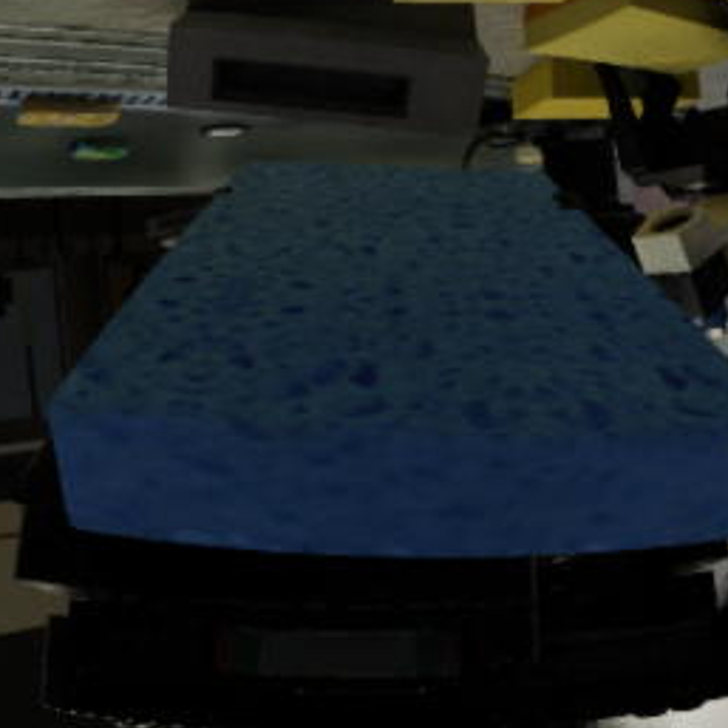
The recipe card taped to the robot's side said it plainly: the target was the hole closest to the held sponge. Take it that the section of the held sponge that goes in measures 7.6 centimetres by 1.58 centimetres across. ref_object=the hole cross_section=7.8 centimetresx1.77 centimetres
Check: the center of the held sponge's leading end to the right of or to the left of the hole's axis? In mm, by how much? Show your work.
Leading end at [394, 195], hole at [310, 88]
Gap along the axis ≈ 108.4 mm
Pushed straight in, it lands at [381, 80]
Its miss has a component of 71.0 px to the right
Scale that way ≈ 2.58 px/mm
Offset = 71.0 / 2.58 = 27.5 mm
So: 27.5 mm right
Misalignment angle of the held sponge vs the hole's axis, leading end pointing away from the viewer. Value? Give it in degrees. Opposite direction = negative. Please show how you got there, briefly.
If it were straight, the held sponge would be seen about 24° from end-on
It's seen about 14° from end-on
Its tail end leans 24 - 14 = 10° toward the viewer, so its leading end points away from the viewer
So: +10
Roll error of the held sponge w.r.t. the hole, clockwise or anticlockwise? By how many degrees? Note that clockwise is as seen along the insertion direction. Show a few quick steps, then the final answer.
Across its leading end, its midline runs from [245, 189] to [542, 201]
Matched to the hole, that would run from [245, 178] to [541, 212]
So it's rolled about 5° anticlockwise
So: 5° anticlockwise
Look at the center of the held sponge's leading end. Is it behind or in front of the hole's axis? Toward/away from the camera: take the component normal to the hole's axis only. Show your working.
Leading end at [394, 195], hole at [310, 88]
Gap along the axis ≈ 108.4 mm
Pushed straight in, it lands at [381, 80]
Its miss has a component of 11.2 px toward the viewer
Scale that way ≈ 2.48 px/mm
Offset = 11.2 / 2.48 = 4.5 mm
So: In front
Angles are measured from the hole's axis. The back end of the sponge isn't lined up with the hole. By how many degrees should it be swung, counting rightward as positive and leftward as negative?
+2°
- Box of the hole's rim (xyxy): [210, 57, 412, 120]
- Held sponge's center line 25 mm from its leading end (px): [397, 222]
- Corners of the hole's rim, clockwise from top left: [212, 57], [412, 77], [406, 120], [210, 100]
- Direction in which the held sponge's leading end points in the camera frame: [-0.02, -0.29, 0.96]
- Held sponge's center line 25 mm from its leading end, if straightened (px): [400, 241]
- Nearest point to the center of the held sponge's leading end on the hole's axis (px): [284, 206]
